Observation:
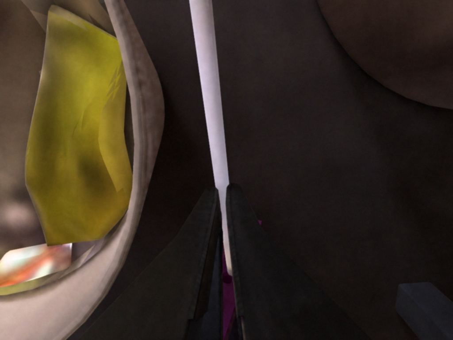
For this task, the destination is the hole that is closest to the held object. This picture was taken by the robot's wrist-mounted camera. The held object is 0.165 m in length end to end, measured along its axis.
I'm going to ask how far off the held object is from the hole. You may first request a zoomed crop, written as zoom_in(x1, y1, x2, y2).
zoom_in(180, 220, 280, 320)
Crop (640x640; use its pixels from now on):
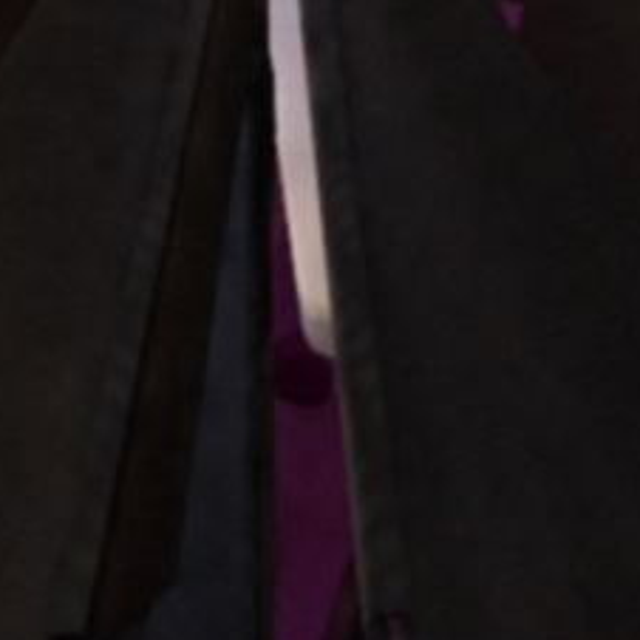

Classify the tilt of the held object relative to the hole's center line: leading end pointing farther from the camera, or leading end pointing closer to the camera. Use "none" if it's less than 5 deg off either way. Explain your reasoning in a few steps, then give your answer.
If it were straight, the held object would be seen about 21° from end-on
It's seen about 22° from end-on
Its rear end leans 22 - 21 = 1° farther from the camera, so its leading end points closer to the camera
Answer: none

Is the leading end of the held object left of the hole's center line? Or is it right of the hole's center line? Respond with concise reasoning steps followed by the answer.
Leading end at (335, 330), hole at (305, 367)
Gap along the axis ≈ 4.3 mm
Pushed straight in, it lands at (335, 347)
Its miss has a component of 29.6 px right
Scale that way ≈ 10.43 px/mm
Offset = 29.6 / 10.43 = 2.8 mm
Answer: right

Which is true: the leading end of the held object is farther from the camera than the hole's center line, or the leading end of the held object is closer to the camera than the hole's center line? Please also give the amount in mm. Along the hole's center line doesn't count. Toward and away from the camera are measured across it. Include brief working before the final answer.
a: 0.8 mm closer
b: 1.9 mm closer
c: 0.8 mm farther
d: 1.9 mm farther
Leading end at (335, 330), hole at (305, 367)
Gap along the axis ≈ 4.3 mm
Pushed straight in, it lands at (335, 347)
Its miss has a component of 20.1 px farther from the camera
Scale that way ≈ 10.62 px/mm
Offset = 20.1 / 10.62 = 1.9 mm
Answer: d

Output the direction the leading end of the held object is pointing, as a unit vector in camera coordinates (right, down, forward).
[0.06, 0.69, 0.72]

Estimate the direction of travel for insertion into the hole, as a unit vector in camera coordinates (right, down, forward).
[0.01, 0.68, 0.73]

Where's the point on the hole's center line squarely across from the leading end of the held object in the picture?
(305, 350)
